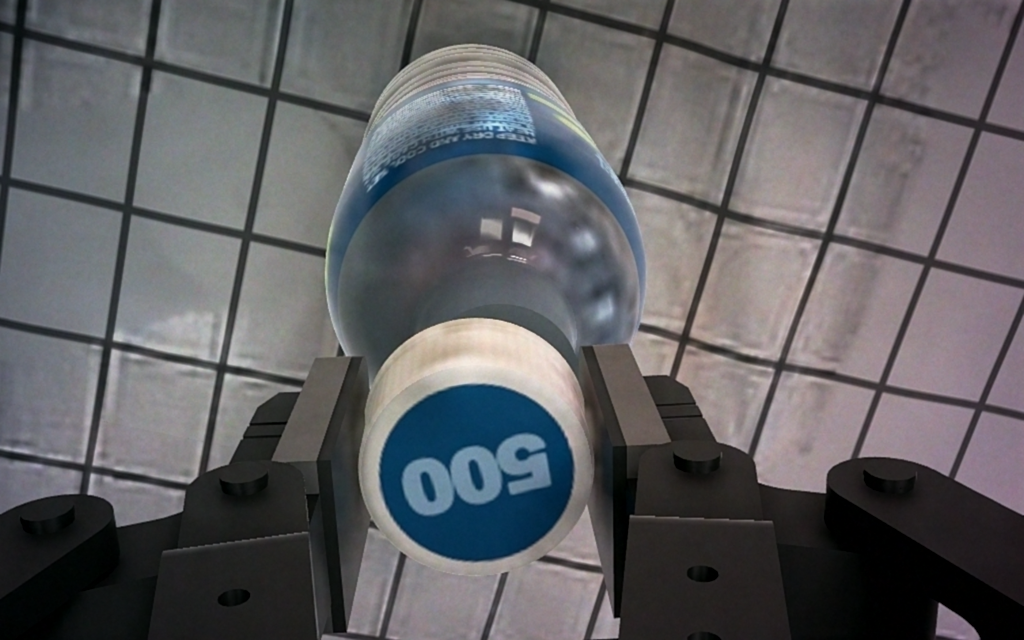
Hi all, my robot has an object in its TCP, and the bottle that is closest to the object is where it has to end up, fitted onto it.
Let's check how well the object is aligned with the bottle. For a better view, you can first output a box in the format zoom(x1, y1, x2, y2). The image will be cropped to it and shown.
zoom(260, 150, 670, 560)
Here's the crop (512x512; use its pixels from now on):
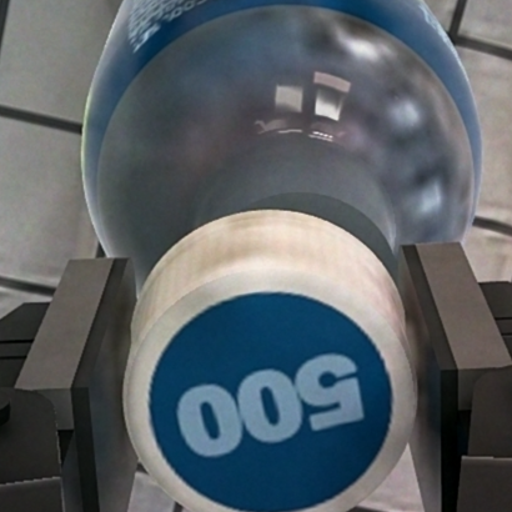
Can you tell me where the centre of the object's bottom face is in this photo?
(269, 340)
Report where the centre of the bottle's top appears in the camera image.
(298, 288)
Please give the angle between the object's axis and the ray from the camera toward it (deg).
23 degrees
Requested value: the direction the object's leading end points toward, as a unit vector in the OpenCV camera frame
[-0.04, -0.30, 0.95]
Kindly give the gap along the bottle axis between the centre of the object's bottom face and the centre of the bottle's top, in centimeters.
1.49 cm
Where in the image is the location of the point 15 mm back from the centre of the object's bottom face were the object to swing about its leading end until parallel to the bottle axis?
(273, 402)
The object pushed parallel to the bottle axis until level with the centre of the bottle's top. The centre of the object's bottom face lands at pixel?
(266, 289)
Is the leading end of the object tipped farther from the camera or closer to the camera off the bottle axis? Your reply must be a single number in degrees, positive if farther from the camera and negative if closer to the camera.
2
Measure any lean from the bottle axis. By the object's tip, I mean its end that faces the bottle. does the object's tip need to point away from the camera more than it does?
no
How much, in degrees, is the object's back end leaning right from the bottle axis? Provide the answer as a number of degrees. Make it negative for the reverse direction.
-1
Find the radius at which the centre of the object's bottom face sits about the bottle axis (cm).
0.39 cm
